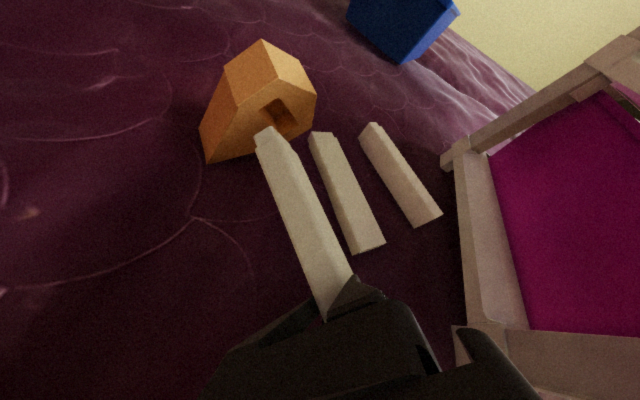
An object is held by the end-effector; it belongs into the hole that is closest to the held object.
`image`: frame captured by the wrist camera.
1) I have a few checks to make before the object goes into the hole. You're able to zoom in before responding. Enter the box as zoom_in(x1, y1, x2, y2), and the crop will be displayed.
zoom_in(110, 0, 480, 370)
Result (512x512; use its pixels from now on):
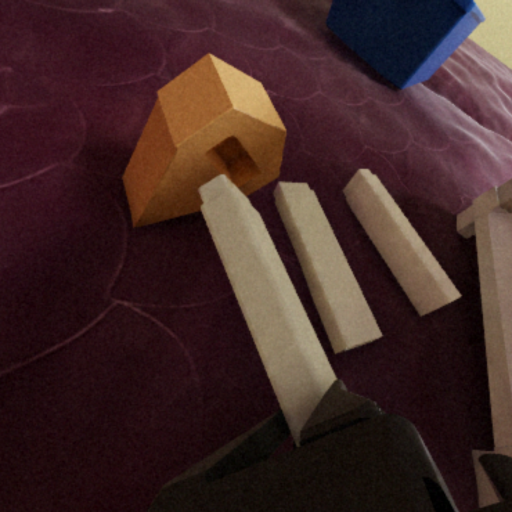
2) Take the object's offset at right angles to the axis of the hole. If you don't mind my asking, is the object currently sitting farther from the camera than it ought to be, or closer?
closer
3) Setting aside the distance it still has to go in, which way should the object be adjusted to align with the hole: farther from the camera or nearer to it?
Farther
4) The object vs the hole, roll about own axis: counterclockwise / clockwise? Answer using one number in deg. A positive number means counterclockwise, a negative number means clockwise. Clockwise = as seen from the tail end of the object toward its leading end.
-1
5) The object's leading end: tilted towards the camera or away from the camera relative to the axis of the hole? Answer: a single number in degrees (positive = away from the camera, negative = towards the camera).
-4
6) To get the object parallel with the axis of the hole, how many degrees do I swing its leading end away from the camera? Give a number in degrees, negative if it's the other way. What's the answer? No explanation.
4
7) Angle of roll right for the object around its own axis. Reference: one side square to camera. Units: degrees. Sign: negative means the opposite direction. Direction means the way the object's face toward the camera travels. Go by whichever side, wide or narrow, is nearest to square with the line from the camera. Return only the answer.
-16
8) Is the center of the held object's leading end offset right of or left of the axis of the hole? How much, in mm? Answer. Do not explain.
Left, 12.2 mm
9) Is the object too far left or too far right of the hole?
left
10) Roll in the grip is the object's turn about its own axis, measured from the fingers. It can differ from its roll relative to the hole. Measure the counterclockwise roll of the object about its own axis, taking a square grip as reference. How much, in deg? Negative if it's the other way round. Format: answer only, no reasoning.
-1
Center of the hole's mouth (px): (234, 164)
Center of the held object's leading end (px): (225, 195)
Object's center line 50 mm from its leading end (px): (259, 272)
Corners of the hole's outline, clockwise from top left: (202, 154), (233, 133), (262, 172), (236, 188)
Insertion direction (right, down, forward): [-0.37, -0.87, 0.34]
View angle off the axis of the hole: 46°
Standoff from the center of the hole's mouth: 29.8 mm
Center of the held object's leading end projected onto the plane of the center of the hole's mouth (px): (211, 157)
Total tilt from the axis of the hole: 5°
